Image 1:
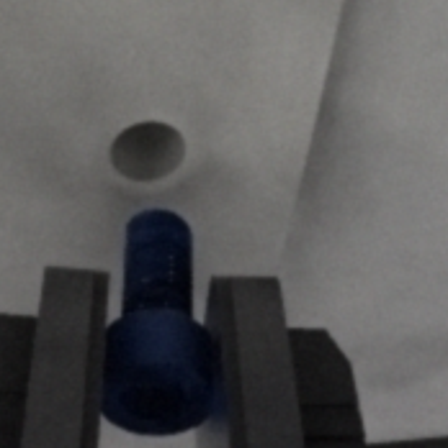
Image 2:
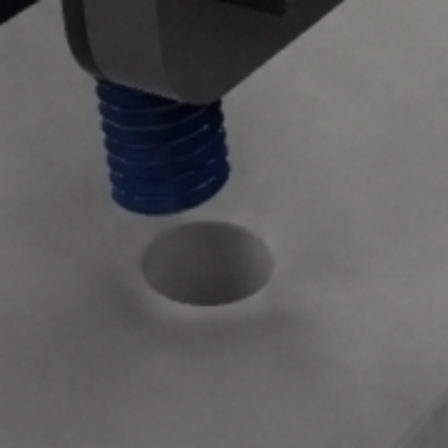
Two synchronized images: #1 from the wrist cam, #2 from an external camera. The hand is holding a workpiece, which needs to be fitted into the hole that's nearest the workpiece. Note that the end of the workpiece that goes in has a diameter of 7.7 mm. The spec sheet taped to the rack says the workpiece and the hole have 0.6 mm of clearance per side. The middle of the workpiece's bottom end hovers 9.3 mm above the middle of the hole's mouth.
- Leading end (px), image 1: (159, 231)
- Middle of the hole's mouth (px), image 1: (148, 152)
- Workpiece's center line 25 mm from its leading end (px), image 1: (155, 390)
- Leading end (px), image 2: (171, 185)
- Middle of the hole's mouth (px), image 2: (208, 260)
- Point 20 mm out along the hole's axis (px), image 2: (211, 10)
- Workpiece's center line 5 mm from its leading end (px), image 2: (162, 118)
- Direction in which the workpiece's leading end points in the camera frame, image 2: [0.08, 0.93, 0.37]
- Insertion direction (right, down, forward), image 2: [-0.05, 0.90, 0.43]
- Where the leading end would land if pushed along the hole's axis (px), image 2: (171, 299)
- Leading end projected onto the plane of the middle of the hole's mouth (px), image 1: (149, 183)
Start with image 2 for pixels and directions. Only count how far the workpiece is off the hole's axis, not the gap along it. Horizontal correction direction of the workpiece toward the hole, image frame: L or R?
R
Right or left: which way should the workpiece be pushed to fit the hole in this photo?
It should be pushed to the right.
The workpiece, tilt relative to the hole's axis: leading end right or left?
Right
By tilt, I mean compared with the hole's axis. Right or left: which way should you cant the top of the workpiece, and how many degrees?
Right, 7 degrees
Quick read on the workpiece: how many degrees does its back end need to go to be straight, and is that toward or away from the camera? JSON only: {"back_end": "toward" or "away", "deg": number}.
{"back_end": "toward", "deg": 5}
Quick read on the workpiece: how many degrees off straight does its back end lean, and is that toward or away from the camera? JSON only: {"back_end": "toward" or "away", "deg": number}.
{"back_end": "away", "deg": 5}
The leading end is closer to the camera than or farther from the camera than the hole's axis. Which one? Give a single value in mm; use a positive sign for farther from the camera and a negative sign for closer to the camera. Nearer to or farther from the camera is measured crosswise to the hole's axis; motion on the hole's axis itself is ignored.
-4.2
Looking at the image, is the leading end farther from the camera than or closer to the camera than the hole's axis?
Closer
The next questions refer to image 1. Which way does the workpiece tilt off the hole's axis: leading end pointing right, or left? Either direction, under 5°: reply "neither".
Right
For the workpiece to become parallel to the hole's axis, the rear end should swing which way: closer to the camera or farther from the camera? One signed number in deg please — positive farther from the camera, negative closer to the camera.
2
